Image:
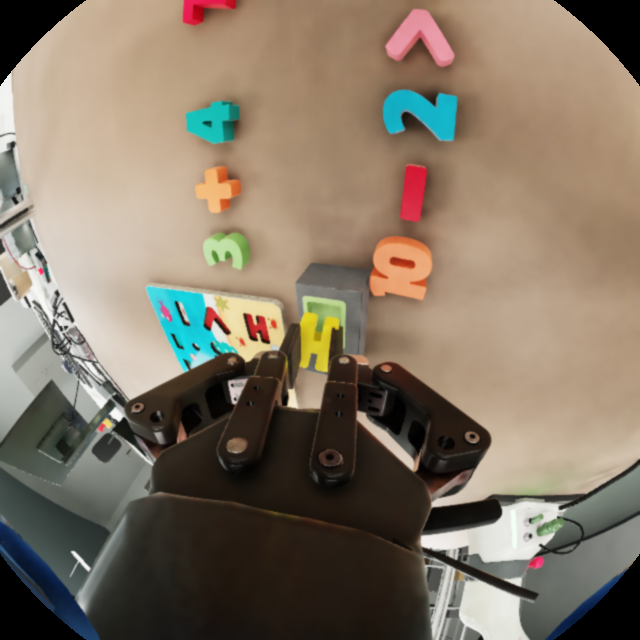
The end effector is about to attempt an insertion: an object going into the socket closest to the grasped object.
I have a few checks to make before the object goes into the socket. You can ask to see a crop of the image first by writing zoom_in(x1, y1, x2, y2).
zoom_in(260, 280, 360, 380)
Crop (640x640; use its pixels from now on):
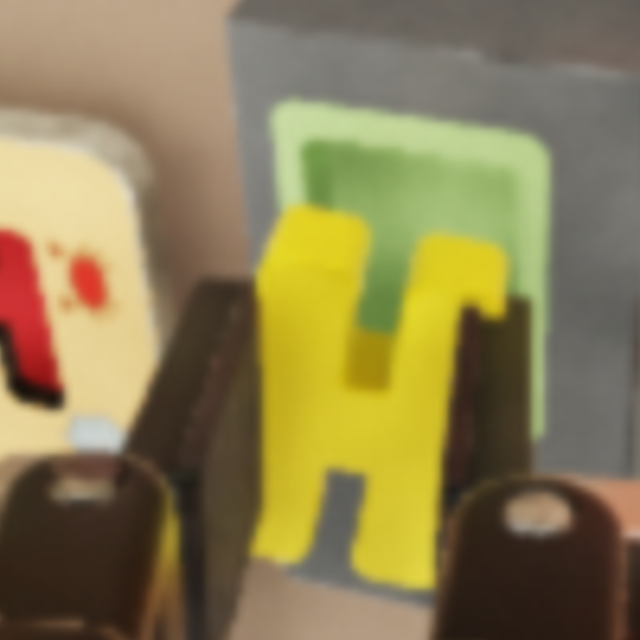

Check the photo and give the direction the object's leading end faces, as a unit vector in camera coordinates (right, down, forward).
[0.09, -0.40, 0.91]

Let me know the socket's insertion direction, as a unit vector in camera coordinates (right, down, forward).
[0.31, -0.59, 0.75]

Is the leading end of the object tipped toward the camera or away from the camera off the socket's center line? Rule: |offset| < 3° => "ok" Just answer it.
Away

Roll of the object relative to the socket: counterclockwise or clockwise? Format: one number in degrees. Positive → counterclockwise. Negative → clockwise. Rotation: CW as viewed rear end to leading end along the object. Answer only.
-9

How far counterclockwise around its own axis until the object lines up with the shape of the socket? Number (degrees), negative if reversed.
9

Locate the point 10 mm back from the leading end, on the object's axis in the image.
(357, 418)

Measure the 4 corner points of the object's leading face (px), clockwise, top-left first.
(282, 199), (512, 245), (448, 525), (236, 483)

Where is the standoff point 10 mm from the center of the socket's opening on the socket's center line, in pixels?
(383, 340)

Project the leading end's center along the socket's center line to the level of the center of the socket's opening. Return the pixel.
(414, 277)

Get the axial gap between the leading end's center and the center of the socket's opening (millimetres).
15.2 mm

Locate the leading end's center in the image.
(368, 369)

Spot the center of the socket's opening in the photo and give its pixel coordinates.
(412, 280)

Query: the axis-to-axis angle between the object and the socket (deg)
19°
